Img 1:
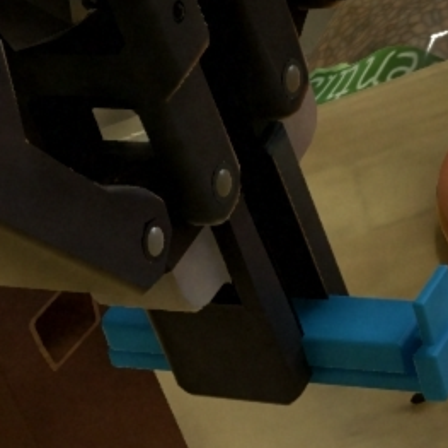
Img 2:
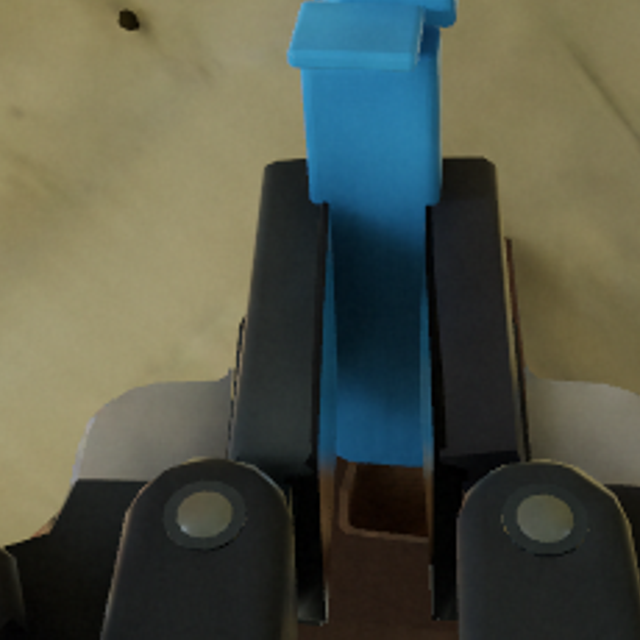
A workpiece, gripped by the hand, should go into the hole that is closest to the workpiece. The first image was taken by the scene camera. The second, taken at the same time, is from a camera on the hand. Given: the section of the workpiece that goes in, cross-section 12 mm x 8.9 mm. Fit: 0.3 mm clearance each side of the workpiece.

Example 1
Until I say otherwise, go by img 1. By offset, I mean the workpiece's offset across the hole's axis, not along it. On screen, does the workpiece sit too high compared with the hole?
Yes
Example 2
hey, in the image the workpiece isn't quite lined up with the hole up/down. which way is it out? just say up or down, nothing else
up
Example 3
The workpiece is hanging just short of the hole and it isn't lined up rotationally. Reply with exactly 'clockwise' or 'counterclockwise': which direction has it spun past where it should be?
clockwise
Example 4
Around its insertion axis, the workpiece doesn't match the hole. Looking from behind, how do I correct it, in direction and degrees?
Counter-clockwise by 6°
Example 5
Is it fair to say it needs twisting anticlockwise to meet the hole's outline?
Yes
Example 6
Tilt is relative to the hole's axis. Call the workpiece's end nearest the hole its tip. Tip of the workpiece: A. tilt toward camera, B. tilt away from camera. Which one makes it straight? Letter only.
B
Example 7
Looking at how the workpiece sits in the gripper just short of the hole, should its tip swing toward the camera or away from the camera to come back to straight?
Its tip should swing 7° away from the camera.
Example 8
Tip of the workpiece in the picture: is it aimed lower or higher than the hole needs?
lower
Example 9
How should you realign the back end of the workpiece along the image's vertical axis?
Tilt it down
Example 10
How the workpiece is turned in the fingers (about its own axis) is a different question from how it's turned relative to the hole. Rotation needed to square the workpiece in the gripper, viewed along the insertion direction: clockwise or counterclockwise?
Counterclockwise
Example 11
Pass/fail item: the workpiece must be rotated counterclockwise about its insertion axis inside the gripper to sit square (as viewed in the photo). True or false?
True
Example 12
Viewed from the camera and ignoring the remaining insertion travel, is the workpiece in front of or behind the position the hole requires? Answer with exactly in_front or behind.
behind
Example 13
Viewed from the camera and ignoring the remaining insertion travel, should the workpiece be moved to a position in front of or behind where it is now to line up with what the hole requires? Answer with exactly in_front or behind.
in_front
